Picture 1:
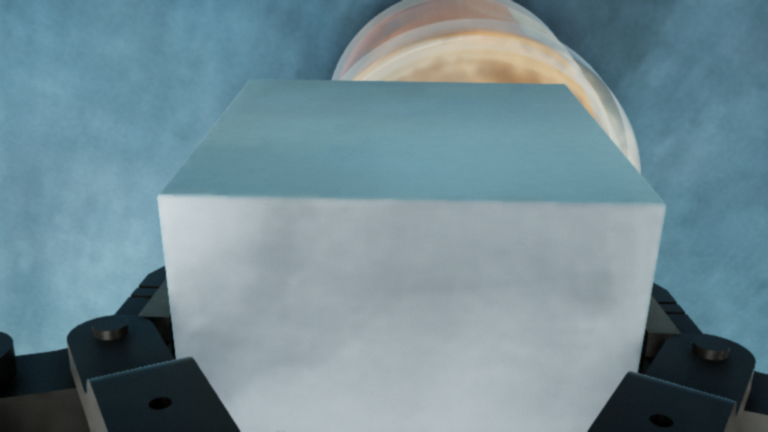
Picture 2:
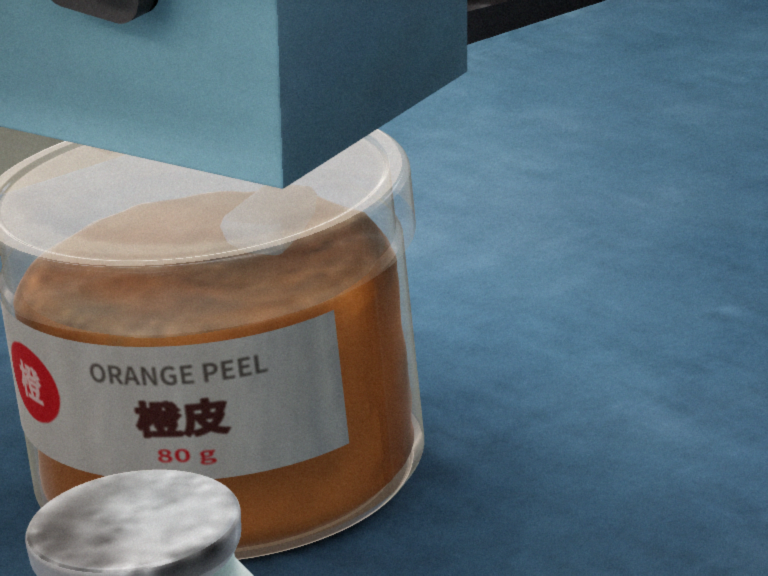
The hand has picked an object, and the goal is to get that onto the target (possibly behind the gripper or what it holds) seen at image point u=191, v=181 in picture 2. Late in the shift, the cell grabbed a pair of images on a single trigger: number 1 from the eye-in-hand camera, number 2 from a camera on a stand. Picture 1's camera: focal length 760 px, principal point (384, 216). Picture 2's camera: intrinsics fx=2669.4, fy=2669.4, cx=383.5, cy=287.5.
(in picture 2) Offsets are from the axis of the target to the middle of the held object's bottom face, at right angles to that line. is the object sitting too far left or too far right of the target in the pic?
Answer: too far right
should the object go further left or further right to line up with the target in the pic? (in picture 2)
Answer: further left
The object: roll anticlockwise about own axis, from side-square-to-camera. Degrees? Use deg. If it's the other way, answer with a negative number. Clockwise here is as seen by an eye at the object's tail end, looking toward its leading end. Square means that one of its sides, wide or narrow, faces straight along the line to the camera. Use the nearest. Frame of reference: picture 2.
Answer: -34
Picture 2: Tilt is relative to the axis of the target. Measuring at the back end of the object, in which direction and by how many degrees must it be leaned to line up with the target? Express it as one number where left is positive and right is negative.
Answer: +5°
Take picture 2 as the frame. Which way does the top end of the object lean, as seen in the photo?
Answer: Right
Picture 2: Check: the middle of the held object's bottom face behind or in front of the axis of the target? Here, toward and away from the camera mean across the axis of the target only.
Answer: behind
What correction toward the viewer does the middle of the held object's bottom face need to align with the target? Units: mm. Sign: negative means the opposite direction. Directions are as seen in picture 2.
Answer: 14
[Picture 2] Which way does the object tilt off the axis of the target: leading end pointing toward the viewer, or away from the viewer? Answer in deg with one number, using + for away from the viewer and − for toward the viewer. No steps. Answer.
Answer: 2
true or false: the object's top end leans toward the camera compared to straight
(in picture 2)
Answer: true
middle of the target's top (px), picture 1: (470, 202)
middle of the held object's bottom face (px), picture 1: (403, 225)
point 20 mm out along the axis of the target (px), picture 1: (478, 242)
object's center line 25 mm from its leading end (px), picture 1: (404, 274)
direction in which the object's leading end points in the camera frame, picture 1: [0.02, -0.40, 0.92]
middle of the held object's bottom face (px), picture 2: (230, 97)
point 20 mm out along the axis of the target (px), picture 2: (178, 84)
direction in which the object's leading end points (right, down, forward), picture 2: [0.01, 0.91, 0.42]
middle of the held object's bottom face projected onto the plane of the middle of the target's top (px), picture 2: (237, 151)
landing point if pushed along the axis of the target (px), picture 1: (403, 203)
